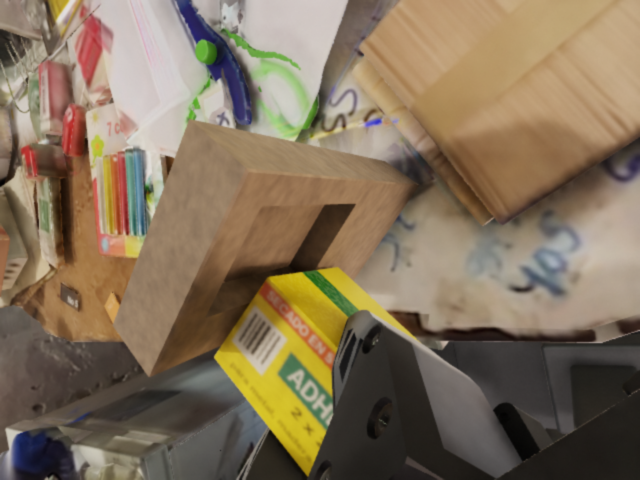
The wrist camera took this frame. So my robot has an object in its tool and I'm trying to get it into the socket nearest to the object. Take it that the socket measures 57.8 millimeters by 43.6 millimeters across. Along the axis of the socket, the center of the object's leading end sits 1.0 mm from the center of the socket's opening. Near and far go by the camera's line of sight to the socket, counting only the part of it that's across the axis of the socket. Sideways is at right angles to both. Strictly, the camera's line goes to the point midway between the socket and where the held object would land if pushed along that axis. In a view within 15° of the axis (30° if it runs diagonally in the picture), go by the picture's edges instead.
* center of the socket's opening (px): [289, 254]
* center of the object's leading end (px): [281, 305]
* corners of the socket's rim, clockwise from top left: [261, 206], [356, 203], [306, 283], [204, 318]
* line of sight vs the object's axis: 70°
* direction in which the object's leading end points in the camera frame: [-0.70, -0.60, 0.38]
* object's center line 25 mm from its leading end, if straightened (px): [322, 347]
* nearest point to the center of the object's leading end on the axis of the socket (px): [291, 256]
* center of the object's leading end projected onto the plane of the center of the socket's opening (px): [279, 304]
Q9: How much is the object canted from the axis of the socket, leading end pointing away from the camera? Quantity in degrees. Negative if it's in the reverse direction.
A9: 1
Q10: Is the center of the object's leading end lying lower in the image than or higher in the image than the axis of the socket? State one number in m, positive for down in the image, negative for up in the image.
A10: 0.017
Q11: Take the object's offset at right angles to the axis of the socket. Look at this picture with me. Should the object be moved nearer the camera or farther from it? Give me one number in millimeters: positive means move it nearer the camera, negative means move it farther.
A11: +30 mm
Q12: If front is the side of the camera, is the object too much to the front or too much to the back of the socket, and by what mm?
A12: Too much to the back, 30 mm.
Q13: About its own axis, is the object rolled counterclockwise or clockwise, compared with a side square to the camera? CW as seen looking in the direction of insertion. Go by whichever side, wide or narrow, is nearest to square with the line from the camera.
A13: counterclockwise
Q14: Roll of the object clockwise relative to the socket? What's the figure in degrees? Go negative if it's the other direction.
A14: 7
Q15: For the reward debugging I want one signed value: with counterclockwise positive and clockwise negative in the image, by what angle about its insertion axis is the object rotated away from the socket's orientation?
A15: -7°
